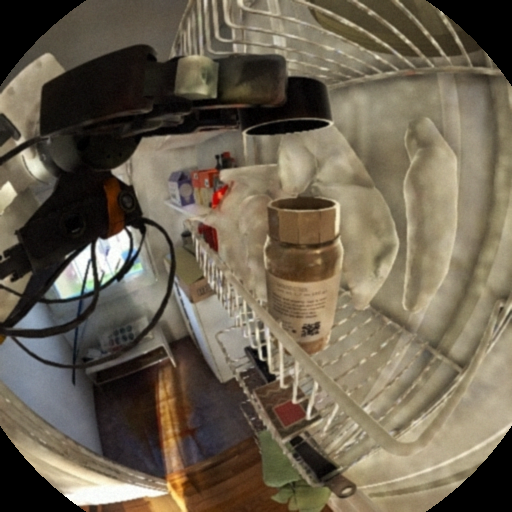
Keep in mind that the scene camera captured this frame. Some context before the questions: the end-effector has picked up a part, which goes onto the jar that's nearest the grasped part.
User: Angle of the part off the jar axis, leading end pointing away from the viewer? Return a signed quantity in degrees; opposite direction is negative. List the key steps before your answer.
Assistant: If it were straight, the part would be seen about 98° from end-on
It's seen about 99° from end-on
Its rear end leans 99 - 98 = 1° away from the viewer, so its leading end points toward the viewer
Final answer: -1

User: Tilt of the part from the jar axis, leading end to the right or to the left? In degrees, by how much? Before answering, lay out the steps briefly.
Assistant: Leading end at (287, 128)
10 mm back along its center line: (284, 109)
If it were straight, that would be at (286, 108)
The difference has a component of 1.5 px to the left
At about 2.09 px/mm, that's 1.5 / 2.09 = 0.7 mm
Its rear end leans asin(0.7 / 10) = 4° that way, so its leading end points to the right
Final answer: 4° right

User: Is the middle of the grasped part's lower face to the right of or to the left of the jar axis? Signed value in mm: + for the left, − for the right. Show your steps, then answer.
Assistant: Leading end at (287, 128), jar at (303, 202)
Gap along the axis ≈ 38.8 mm
Pushed straight on, it lands at (291, 204)
Its miss has a component of 11.5 px to the left
Scale that way ≈ 1.92 px/mm
Offset = 11.5 / 1.92 = 6.0 mm
Final answer: +6.0

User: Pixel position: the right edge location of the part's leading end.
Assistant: (333, 124)

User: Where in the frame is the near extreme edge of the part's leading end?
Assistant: (285, 119)

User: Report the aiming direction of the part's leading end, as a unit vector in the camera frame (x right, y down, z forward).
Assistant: [0.15, 0.90, 0.41]

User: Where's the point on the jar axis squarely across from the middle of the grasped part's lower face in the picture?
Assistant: (299, 129)
